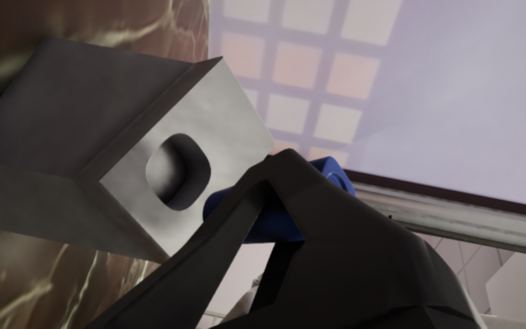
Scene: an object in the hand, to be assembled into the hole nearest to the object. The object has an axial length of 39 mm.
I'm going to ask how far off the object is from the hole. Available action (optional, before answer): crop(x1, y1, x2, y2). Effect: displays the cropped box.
crop(70, 79, 320, 329)
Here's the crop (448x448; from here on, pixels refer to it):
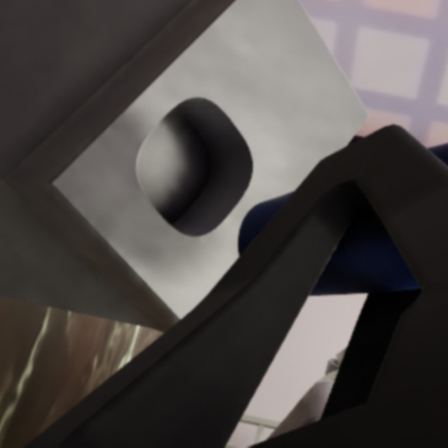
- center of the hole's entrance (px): [198, 166]
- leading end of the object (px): [272, 249]
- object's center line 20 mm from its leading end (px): [367, 230]
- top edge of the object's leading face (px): [269, 201]
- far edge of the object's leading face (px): [305, 251]
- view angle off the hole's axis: 35 degrees
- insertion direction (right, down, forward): [-0.71, -0.01, 0.70]
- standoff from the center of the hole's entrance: 14.0 mm
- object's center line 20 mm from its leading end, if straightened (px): [361, 262]
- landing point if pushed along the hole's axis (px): [221, 241]
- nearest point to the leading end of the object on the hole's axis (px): [248, 168]

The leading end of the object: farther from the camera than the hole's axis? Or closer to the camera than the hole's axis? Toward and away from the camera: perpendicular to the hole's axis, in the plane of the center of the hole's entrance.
farther

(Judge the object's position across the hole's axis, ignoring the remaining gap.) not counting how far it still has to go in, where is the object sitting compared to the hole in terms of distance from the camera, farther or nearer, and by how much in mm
farther, 6.7 mm

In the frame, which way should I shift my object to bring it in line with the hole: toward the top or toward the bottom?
top

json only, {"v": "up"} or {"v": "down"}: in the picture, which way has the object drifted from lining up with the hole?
{"v": "down"}

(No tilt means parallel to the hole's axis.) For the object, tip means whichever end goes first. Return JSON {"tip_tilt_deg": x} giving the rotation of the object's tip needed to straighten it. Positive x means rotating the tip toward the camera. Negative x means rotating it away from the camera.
{"tip_tilt_deg": -4}

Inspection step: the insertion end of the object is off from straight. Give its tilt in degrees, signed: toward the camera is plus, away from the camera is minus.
4°

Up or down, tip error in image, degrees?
Down 14°

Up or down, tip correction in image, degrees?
Up 14°
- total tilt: 14 degrees
